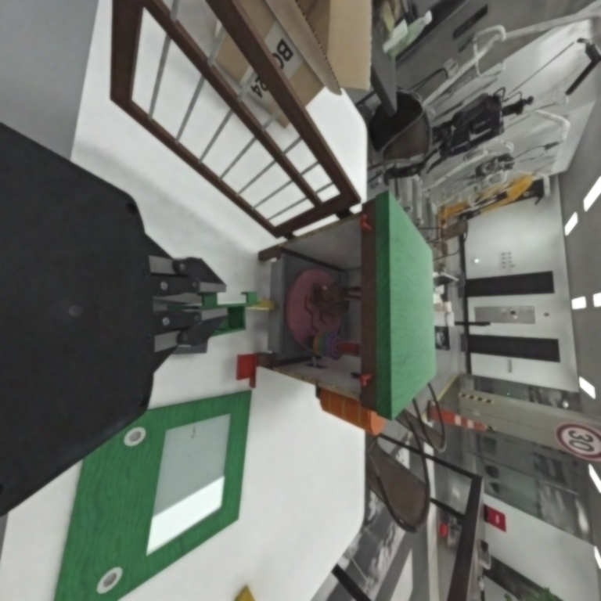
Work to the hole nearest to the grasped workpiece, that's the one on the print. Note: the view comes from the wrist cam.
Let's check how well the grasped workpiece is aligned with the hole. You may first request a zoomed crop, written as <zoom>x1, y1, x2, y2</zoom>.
<zoom>40, 190, 310, 460</zoom>
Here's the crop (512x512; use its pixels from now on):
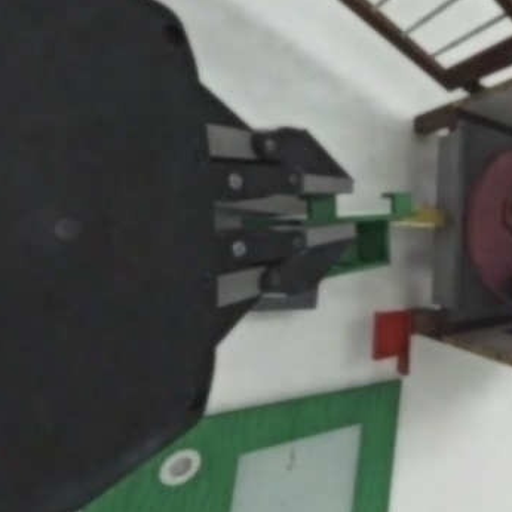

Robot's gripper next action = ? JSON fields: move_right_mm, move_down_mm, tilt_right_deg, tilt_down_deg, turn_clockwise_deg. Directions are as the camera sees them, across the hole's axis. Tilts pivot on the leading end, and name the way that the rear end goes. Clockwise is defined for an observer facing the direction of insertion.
{"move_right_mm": -30.2, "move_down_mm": -1.1, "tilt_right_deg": -12, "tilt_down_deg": -1, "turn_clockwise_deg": 11}

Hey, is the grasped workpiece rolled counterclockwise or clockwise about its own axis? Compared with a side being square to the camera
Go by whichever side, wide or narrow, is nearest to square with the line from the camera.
Counterclockwise

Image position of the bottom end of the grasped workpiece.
x=307, y=242

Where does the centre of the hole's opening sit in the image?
x=230, y=240

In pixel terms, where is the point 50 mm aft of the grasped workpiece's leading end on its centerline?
x=366, y=246

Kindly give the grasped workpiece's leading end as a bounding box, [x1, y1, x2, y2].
[240, 211, 358, 282]

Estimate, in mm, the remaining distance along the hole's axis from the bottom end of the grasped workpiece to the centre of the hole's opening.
Hard to tell from nearly end-on: roughly 6 to 31 mm. A look from the side would help.

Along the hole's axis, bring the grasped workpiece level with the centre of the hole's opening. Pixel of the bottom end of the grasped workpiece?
x=291, y=242

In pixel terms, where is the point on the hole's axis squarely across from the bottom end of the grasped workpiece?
x=242, y=241

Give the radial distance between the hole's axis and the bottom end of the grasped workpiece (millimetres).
30.2 mm
